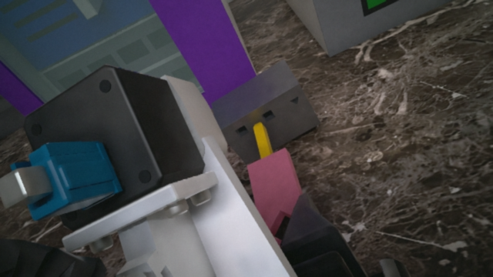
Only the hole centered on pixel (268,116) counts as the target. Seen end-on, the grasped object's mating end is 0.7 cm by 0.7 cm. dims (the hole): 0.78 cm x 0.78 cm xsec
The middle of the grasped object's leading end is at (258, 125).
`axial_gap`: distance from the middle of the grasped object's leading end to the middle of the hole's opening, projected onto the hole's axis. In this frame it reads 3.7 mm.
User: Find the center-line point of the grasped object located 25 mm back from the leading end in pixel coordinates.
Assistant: (266, 152)
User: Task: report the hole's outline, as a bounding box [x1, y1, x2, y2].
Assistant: [261, 109, 275, 122]
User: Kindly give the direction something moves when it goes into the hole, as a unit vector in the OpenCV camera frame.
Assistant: [-0.20, -0.62, 0.76]
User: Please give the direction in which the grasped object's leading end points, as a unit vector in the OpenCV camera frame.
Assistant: [-0.17, -0.74, 0.65]
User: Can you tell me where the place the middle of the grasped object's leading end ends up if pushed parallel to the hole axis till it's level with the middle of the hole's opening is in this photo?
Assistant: (257, 122)
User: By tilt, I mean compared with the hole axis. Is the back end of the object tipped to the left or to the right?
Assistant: left
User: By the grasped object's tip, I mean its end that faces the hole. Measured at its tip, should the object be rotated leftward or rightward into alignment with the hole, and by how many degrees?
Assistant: Leftward, 4°
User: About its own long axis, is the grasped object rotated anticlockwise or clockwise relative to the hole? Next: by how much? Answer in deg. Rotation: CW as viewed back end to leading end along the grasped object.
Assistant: Can't tell exactly from this view: probably between 20° clockwise and 11° anticlockwise. I'd look again from closer, or from another side.
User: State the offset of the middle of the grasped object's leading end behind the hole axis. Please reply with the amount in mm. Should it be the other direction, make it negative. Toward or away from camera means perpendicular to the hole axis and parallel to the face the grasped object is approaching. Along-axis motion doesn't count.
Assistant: +1
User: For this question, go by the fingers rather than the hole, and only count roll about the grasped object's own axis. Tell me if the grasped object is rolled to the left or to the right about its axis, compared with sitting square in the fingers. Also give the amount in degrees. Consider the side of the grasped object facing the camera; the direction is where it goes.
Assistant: Hard to tell from this view: probably between 25° left and 6° right. A closer look or another angle would help.
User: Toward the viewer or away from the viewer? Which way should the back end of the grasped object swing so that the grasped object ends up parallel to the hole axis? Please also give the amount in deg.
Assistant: 9° toward
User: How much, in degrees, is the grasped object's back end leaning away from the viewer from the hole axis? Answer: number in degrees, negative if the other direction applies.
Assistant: +9
